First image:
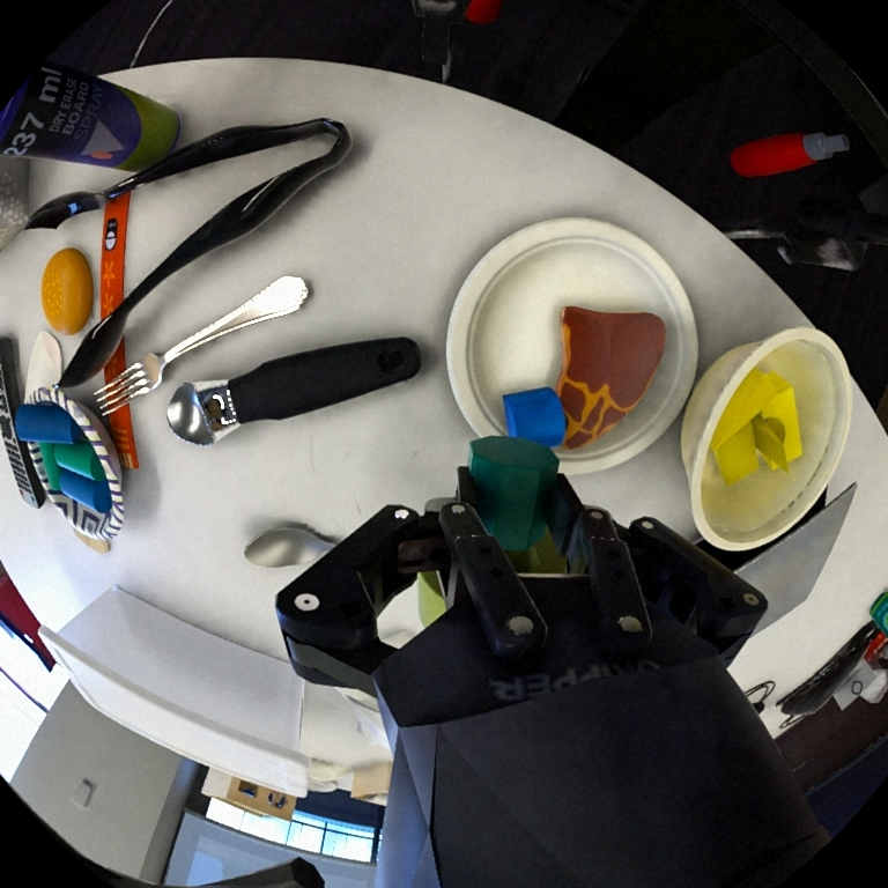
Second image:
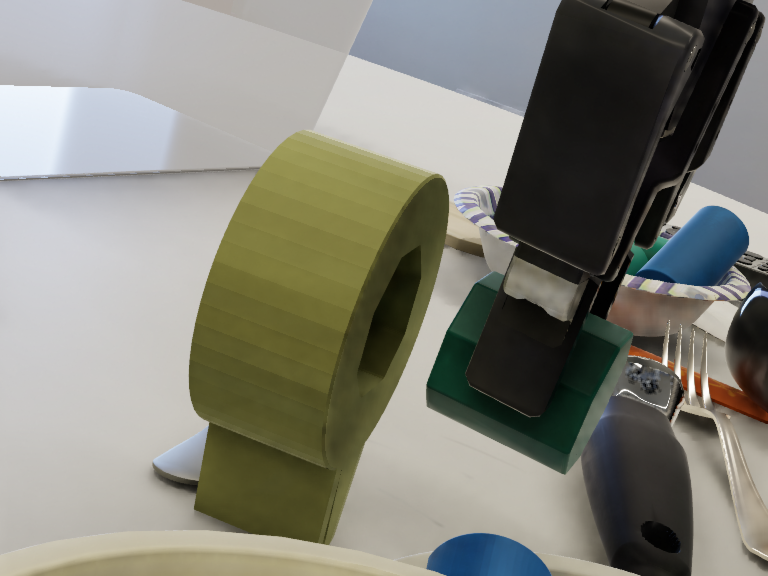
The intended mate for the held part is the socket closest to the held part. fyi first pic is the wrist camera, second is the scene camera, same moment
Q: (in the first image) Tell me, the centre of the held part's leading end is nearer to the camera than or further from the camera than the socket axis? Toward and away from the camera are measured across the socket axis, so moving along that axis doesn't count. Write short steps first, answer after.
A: The first image: leading end at (502, 528), socket at (497, 554)
The second image: leading end at (457, 339), socket at (390, 323)
Let g be the gap along the axis, d the offset away from the first image's camera, and s the offset to the right in the first image
s ≈ 0.3 mm
In the first image it looks 12.5 mm out along the axis: 0.76 g + 0.65 d = 12.5
In the second image it looks -2.1 mm across the axis (down is positive): 0.99 d + 0.12 s = -2.1
Solving: g = 18.3 mm, d = -2.2 mm
So: Nearer

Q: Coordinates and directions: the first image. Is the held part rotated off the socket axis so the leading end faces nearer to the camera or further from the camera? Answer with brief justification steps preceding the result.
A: If it were straight, the held part would be seen about 53° from end-on
It's seen about 58° from end-on
Its back end leans 58 - 53 = 5° further from the camera, so its leading end points nearer to the camera
So: Nearer
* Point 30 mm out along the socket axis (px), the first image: (504, 505)
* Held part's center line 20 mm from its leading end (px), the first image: (508, 490)
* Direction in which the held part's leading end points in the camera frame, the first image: [-0.07, 0.93, 0.35]
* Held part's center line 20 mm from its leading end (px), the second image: (527, 372)
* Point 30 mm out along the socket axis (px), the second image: (497, 363)
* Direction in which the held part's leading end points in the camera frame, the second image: [-0.88, -0.41, 0.24]
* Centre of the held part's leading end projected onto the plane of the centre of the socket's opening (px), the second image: (392, 315)
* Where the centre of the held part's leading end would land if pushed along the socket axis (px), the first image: (498, 556)

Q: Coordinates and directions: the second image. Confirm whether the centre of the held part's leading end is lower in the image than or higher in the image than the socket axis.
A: Higher

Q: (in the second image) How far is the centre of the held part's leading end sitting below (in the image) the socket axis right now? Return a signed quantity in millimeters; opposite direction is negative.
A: -2.2
